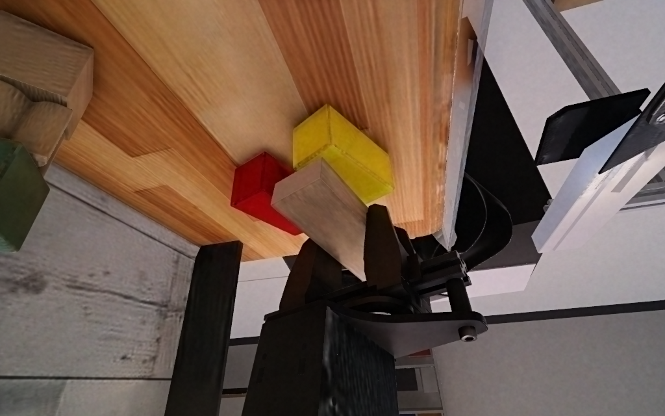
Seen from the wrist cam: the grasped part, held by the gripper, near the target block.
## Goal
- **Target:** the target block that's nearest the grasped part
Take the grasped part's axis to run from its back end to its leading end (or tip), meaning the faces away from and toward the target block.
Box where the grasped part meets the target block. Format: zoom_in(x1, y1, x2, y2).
zoom_in(230, 100, 410, 280)
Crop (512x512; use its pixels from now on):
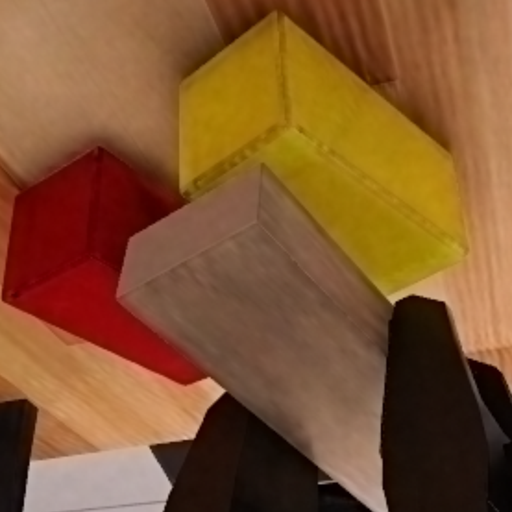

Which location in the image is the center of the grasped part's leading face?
[344, 349]

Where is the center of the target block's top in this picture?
[334, 231]

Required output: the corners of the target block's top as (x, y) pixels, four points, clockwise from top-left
[175, 197], [286, 124], [474, 260], [369, 308]

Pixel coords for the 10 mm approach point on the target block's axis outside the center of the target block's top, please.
[338, 273]

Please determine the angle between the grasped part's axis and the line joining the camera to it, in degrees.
49°

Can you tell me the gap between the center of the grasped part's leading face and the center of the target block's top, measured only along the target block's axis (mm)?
24.9 mm

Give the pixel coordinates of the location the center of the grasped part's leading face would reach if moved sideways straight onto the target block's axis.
[343, 340]

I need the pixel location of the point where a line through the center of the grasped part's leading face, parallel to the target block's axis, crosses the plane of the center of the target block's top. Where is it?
[336, 242]

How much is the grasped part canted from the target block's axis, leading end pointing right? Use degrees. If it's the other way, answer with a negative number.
3

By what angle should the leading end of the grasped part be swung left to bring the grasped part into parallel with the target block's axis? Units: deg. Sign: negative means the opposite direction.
3

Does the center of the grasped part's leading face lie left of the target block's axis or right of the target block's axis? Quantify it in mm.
0.0 mm

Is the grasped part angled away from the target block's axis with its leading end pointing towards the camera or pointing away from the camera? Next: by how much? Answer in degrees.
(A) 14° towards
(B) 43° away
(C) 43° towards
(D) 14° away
D

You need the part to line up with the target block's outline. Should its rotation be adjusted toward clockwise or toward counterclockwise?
It should be adjusted toward counterclockwise.

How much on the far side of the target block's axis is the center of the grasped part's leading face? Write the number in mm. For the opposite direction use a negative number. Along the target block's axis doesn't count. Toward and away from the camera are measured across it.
4.0

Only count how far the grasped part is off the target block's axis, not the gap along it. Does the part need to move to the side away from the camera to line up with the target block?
No
